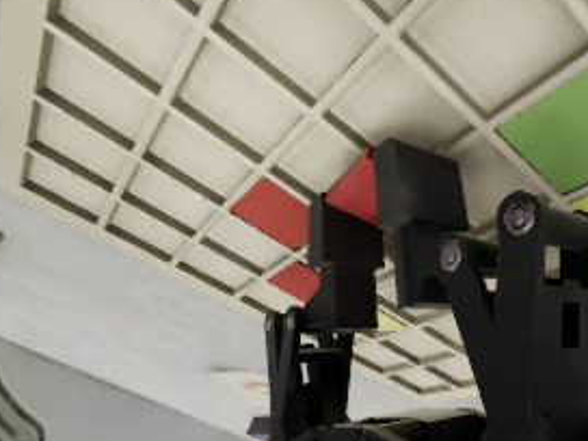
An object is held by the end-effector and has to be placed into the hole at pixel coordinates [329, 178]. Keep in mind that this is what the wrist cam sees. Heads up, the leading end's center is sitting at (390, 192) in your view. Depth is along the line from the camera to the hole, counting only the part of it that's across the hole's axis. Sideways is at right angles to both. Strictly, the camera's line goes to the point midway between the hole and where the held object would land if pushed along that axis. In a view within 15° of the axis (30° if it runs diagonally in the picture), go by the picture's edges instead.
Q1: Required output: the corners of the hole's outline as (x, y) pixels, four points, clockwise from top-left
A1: (315, 121), (395, 184), (341, 222), (267, 171)
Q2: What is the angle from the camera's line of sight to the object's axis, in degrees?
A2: 56°
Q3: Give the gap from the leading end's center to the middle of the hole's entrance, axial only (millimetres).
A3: 7.0 mm
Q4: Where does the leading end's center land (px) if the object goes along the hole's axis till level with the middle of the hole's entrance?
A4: (396, 173)
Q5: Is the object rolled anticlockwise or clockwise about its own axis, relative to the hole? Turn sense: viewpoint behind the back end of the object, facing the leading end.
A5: Anticlockwise
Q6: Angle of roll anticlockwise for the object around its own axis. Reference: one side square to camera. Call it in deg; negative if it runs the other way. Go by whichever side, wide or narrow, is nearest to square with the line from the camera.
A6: -26
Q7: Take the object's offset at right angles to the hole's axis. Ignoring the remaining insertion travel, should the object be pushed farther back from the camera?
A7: Yes.
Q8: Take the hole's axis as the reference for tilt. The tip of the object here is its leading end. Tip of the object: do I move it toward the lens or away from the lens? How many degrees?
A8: Away from the lens, 8°
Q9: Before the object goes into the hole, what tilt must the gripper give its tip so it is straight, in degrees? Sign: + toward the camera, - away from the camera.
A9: -8°
